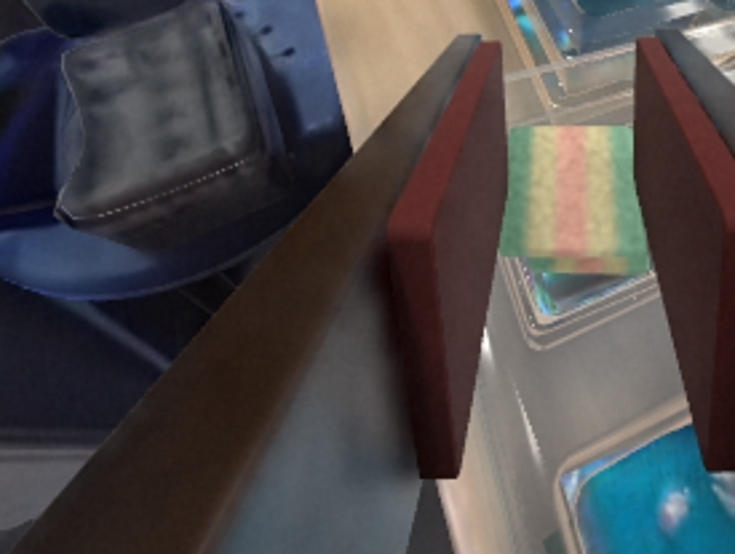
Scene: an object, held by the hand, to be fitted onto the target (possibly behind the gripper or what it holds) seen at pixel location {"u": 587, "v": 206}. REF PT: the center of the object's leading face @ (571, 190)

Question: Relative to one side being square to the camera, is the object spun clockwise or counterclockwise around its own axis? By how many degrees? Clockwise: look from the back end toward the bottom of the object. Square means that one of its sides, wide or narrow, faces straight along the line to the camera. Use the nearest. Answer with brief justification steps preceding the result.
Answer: Across its bottom, its midline runs from (504, 190) to (637, 190)
Square to the camera, that would run from (504, 190) to (637, 190)
So it's rolled about 0°
Final answer: 0°
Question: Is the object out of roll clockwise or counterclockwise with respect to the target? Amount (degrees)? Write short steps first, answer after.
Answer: Across its bottom, its midline runs from (504, 190) to (637, 190)
Matched to the target, that would run from (504, 192) to (637, 189)
So it's rolled about 1° clockwise
Final answer: clockwise, 1°
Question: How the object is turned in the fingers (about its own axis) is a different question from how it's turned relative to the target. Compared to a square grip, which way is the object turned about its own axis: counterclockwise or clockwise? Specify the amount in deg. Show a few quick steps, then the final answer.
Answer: Across its bottom, its midline runs from (504, 190) to (637, 190)
Square in the fingers, that would run from (504, 192) to (637, 189)
So it's rolled about 1° clockwise
Final answer: clockwise, 1°
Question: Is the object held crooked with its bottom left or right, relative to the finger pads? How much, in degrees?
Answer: Unclear from this view: probably between 6° left and 28° right. A closer look or another angle would help.
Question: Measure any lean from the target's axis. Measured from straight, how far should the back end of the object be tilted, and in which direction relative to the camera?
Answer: 7°, toward the camera
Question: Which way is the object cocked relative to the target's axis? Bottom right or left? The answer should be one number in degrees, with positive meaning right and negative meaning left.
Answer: 9
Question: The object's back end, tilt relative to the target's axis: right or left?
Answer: left
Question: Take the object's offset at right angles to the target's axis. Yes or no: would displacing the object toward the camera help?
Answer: No
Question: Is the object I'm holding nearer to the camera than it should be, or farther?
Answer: It's nearer than it should be.
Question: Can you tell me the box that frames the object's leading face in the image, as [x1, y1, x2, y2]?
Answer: [497, 134, 645, 259]
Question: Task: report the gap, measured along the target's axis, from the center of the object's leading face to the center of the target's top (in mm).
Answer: 14.1 mm
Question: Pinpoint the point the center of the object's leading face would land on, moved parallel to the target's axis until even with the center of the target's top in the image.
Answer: (561, 222)
